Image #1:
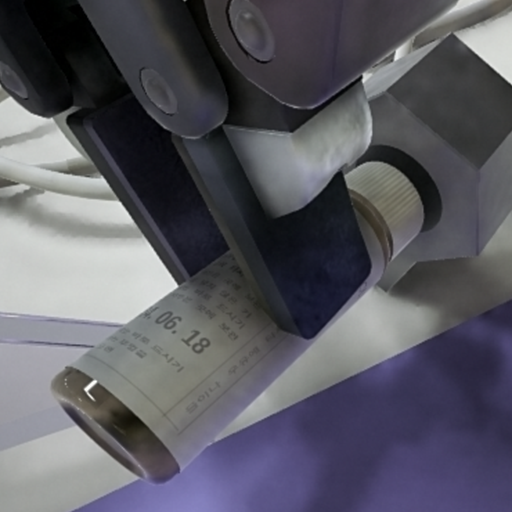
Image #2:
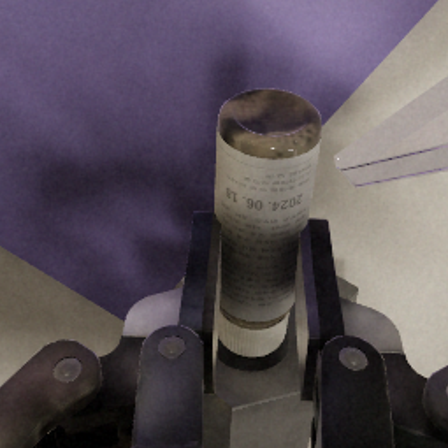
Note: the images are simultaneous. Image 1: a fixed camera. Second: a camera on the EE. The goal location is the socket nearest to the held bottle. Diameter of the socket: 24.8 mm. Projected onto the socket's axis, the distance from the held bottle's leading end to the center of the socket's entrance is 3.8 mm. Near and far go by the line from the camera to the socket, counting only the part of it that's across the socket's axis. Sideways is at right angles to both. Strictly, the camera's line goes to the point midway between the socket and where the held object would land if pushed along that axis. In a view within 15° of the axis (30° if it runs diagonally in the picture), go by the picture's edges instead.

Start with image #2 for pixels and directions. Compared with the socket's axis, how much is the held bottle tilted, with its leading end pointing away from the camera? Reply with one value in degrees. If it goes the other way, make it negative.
7

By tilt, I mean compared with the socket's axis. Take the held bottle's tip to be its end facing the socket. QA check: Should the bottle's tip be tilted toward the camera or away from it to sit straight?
The tip should be tilted 7° toward the camera.

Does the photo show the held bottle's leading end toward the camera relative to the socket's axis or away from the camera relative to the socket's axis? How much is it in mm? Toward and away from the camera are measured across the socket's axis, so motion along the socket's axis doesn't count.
Away, 0.4 mm
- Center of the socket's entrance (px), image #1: (398, 191)
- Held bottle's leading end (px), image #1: (388, 201)
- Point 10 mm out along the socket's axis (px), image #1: (375, 215)
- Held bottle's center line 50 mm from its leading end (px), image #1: (234, 329)
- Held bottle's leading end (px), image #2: (250, 327)
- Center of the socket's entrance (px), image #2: (248, 337)
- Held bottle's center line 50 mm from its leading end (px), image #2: (262, 203)
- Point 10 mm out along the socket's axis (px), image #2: (250, 312)
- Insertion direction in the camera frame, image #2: [-0.03, 0.88, 0.47]
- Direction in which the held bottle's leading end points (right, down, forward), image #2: [-0.02, 0.82, 0.58]
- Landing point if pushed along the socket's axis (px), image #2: (249, 336)
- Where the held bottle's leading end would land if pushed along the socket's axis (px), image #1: (397, 192)
